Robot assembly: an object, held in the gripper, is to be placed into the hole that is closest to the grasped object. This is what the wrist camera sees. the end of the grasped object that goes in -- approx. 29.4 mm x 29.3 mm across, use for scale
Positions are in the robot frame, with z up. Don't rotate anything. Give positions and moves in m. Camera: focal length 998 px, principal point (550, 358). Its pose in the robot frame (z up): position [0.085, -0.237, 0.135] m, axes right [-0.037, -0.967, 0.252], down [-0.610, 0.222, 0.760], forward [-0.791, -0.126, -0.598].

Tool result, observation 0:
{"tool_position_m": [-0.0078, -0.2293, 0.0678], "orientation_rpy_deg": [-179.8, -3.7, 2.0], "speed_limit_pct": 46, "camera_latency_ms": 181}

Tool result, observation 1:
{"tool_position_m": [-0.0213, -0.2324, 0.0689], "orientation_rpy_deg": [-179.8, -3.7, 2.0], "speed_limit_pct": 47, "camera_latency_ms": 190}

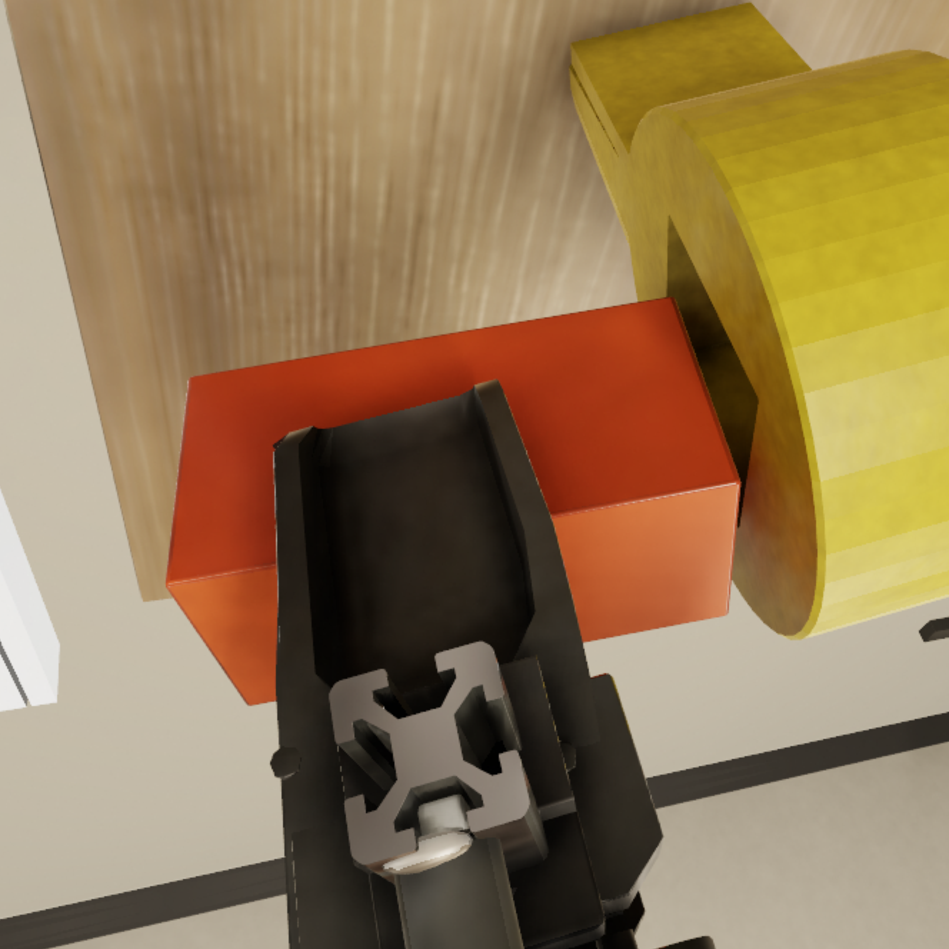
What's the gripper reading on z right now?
0.0689
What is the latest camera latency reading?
190 ms
